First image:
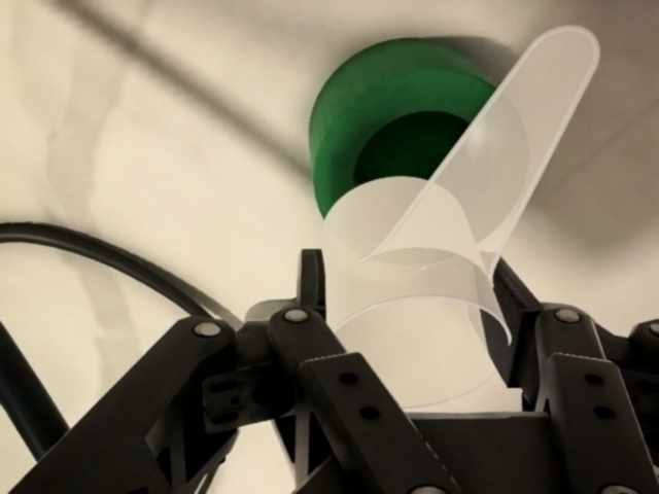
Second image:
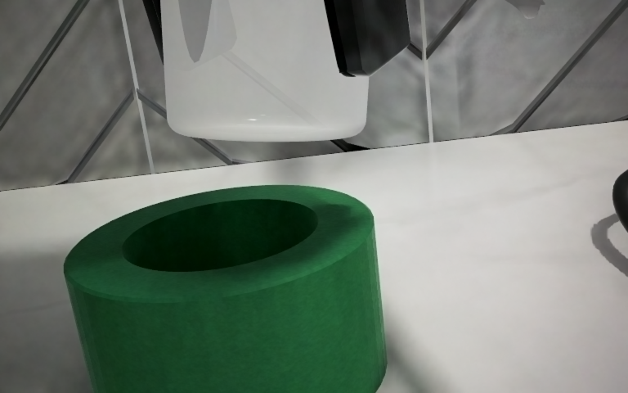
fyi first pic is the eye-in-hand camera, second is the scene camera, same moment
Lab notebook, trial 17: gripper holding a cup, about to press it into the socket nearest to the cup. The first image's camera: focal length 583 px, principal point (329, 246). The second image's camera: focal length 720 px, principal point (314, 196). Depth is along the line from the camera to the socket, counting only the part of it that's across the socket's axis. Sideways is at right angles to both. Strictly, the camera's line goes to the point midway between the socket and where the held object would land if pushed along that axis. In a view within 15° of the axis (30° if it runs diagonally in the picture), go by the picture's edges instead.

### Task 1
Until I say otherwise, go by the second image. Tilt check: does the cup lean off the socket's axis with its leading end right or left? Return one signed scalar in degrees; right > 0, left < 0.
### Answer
-8.4

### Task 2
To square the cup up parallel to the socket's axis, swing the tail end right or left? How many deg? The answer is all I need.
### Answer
left, 8.4°

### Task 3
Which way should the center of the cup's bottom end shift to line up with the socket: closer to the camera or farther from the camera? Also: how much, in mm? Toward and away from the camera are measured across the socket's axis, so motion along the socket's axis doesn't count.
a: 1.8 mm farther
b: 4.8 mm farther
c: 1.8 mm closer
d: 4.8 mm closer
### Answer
b

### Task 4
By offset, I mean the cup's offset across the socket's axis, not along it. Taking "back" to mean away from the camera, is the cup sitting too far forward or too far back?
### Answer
too far forward

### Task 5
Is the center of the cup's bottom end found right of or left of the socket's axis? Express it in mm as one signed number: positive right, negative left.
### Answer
+13.9

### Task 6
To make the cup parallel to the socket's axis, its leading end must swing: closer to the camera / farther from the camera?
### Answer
farther
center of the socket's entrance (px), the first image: (422, 177)
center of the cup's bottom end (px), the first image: (392, 229)
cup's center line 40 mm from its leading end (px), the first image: (410, 333)
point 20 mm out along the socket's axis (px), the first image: (435, 207)
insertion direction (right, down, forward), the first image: [-0.08, -0.55, 0.83]
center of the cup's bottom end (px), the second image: (267, 133)
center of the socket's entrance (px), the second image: (221, 230)
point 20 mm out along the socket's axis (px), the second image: (207, 149)
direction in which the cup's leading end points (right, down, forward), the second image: [-0.02, 0.98, 0.18]
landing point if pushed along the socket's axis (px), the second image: (280, 228)
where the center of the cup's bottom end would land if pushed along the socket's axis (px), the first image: (380, 193)
